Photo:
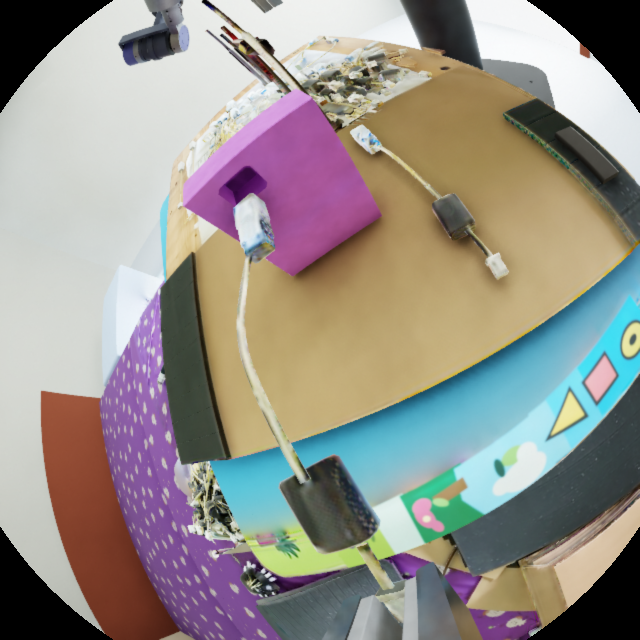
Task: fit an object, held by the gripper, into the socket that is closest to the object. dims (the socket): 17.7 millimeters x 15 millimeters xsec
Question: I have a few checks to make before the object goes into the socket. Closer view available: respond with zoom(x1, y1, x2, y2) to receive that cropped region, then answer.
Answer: zoom(170, 130, 320, 280)
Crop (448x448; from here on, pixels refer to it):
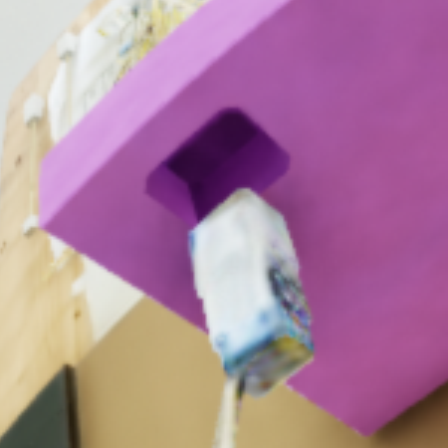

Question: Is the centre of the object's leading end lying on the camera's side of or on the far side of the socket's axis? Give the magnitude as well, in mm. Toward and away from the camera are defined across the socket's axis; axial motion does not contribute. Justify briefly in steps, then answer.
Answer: Leading end at (234, 225), socket at (218, 173)
Gap along the axis ≈ 5.8 mm
Pushed straight in, it lands at (227, 204)
Its miss has a component of 32.3 px away from the camera
Scale that way ≈ 5.64 px/mm
Offset = 32.3 / 5.64 = 5.7 mm
Answer: 5.7 mm to the far side

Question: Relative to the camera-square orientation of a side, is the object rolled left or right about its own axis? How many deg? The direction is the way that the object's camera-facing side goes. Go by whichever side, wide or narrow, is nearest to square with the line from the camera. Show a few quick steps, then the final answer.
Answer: Across its leading end, its midline runs from (205, 251) to (264, 198)
Square to the camera, that would run from (194, 238) to (273, 213)
So it's rolled about 30° left
Answer: 30° left

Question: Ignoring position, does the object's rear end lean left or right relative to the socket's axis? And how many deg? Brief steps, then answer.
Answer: Leading end at (234, 225)
30 mm back along its center line: (276, 366)
If it were straight, that would be at (282, 369)
The difference has a component of 4.2 px left
At about 8.76 px/mm, that's 4.2 / 8.76 = 0.5 mm
Its rear end leans asin(0.5 / 30) = 1° that way, so its leading end points right
Answer: 1° left

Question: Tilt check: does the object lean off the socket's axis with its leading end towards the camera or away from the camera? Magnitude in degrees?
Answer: 1° away

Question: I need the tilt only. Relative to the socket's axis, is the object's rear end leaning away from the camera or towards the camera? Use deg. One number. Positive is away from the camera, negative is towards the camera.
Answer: -1

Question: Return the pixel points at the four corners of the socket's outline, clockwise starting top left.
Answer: (136, 186), (231, 100), (298, 163), (207, 239)

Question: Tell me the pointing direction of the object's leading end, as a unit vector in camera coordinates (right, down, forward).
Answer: [-0.34, -0.82, 0.45]

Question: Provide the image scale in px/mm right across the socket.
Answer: 7.2

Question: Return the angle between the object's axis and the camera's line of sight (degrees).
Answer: 34

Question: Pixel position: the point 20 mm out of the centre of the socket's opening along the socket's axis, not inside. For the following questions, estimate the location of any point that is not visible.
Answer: (243, 252)

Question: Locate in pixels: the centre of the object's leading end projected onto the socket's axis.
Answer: (224, 193)

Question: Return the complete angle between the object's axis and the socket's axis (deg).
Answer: 2
